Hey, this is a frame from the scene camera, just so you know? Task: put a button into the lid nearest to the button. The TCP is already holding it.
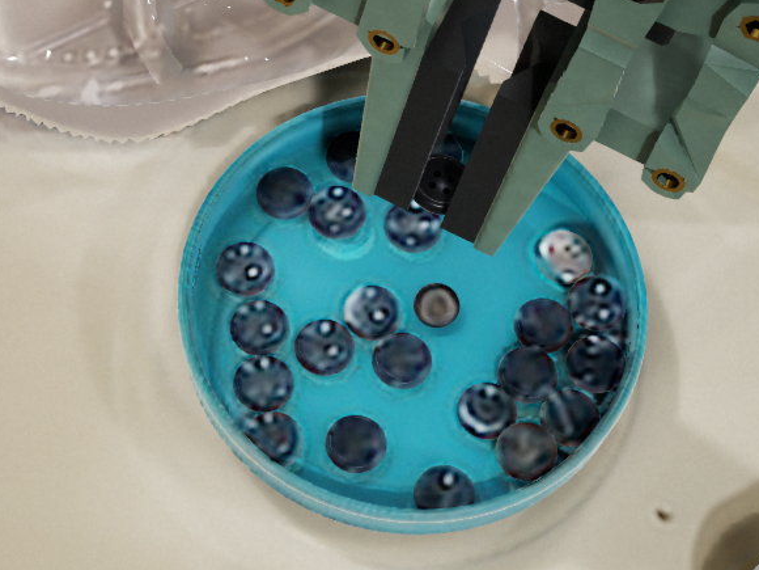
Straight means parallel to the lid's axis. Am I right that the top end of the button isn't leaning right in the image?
No

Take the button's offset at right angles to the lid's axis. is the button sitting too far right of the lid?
yes

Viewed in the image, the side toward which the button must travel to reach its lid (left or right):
Left

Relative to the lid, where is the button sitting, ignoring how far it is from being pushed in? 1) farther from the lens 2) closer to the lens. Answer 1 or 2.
1

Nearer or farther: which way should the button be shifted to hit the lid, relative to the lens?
Nearer

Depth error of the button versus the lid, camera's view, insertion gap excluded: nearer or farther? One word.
farther

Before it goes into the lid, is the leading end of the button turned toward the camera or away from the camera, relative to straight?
toward

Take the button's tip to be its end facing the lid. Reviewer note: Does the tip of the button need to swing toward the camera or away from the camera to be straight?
The tip needs to swing 4.1° away from the camera.

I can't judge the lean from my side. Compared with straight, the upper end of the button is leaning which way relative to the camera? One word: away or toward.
away
